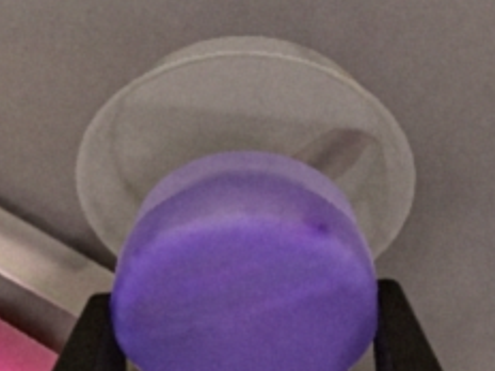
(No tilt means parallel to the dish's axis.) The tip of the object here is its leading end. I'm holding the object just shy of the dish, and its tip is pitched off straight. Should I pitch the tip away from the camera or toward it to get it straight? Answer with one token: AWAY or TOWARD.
TOWARD
